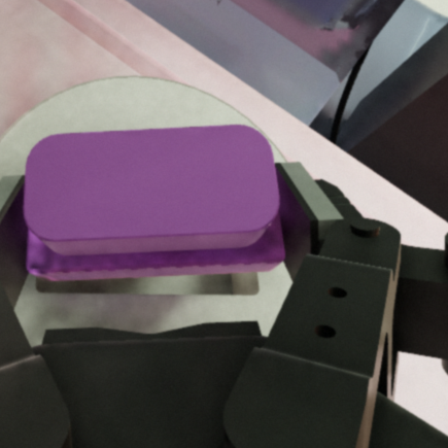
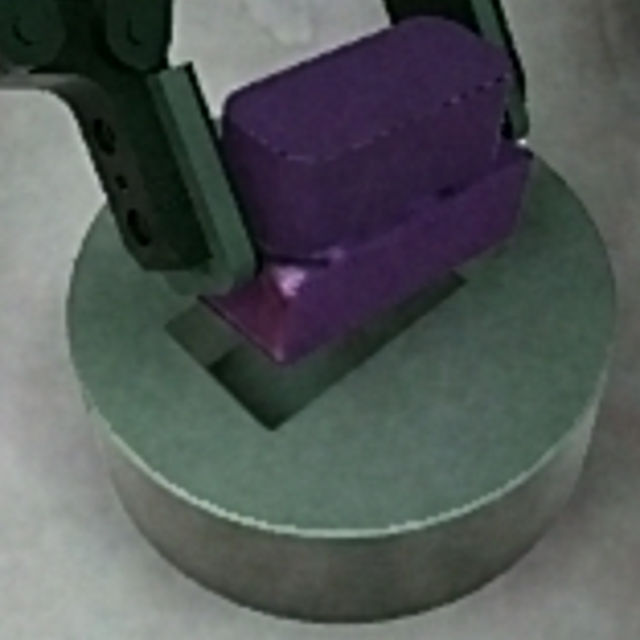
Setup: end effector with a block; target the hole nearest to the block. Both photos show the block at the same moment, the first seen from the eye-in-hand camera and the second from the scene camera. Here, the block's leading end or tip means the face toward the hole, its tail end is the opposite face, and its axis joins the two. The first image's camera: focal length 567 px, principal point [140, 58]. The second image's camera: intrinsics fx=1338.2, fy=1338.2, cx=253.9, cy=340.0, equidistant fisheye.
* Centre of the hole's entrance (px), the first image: [149, 235]
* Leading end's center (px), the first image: [154, 217]
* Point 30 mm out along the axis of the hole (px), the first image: [173, 204]
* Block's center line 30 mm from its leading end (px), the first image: [150, 189]
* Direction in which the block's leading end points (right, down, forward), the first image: [0.05, 0.46, 0.89]
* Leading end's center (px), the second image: [351, 251]
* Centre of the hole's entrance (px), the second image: [341, 285]
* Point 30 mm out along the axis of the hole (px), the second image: [338, 184]
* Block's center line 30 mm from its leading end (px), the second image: [370, 120]
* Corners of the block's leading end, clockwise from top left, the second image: [168, 273], [405, 155], [519, 231], [283, 370]
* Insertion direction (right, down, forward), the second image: [0.07, 0.57, 0.82]
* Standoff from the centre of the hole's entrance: 12 mm
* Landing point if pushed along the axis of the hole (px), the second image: [351, 288]
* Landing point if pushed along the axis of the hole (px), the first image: [146, 228]
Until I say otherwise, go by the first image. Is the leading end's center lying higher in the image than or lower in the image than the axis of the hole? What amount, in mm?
Higher, 2 mm
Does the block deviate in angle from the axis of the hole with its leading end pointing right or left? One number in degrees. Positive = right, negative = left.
+13
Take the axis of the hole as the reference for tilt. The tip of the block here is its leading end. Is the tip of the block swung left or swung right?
It's swung right.
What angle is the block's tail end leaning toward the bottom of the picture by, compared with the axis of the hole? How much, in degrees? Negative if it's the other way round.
+4
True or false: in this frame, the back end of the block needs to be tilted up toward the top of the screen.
True
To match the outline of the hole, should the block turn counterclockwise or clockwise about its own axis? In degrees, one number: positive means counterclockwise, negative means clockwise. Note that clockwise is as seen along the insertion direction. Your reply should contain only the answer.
-1
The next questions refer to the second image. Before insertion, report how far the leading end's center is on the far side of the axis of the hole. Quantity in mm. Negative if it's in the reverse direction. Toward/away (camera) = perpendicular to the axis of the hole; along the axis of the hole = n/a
-1
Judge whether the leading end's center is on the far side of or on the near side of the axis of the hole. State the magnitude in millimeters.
Near side, 1 mm
